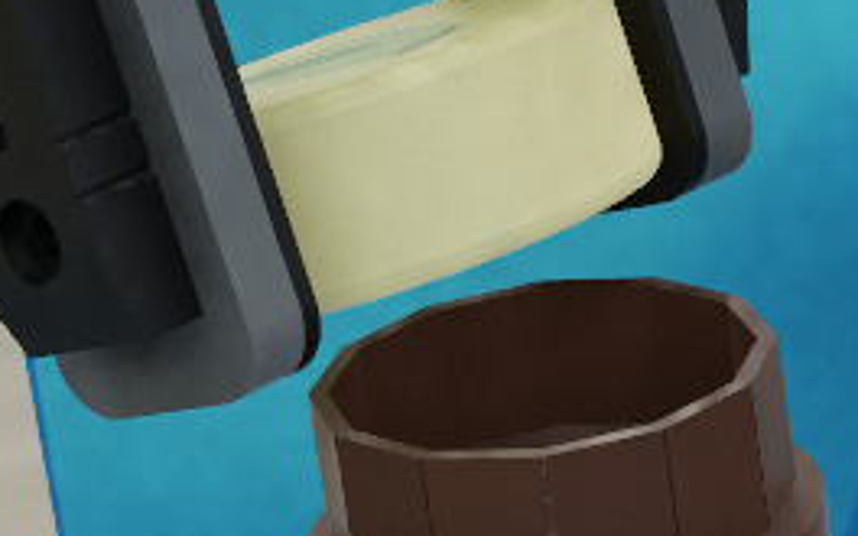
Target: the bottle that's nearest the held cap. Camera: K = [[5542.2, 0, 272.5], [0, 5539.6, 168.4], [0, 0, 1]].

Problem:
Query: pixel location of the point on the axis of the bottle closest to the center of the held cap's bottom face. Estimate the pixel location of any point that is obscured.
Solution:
(527, 268)
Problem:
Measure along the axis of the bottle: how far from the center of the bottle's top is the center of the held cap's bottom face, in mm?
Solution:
7.5 mm
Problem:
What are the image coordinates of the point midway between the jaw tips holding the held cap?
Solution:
(403, 214)
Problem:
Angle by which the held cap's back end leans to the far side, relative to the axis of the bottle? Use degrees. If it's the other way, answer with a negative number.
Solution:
12
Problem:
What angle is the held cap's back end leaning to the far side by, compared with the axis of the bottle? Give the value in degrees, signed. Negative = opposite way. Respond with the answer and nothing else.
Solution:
12
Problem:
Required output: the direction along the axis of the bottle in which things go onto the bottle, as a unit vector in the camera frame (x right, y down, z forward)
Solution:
[0.15, 0.93, 0.33]
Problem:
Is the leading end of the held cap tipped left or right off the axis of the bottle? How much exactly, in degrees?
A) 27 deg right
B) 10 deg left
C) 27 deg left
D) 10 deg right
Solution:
D
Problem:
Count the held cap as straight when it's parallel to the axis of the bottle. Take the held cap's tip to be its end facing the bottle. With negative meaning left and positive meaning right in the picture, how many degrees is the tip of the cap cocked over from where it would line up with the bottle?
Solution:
10°
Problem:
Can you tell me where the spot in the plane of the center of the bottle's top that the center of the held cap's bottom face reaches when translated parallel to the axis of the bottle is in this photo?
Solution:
(423, 346)
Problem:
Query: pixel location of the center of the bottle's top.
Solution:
(541, 364)
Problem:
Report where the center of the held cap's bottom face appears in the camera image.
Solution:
(409, 251)
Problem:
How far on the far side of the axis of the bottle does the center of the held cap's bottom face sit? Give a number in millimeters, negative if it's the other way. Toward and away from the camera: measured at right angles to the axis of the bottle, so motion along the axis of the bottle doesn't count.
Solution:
7.0
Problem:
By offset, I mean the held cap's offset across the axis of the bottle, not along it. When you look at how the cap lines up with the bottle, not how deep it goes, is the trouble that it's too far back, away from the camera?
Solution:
Yes
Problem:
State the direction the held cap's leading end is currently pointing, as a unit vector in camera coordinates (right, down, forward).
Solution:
[0.32, 0.94, 0.11]
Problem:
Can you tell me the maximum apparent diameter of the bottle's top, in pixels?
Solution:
469 px
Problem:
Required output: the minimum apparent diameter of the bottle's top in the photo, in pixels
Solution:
172 px
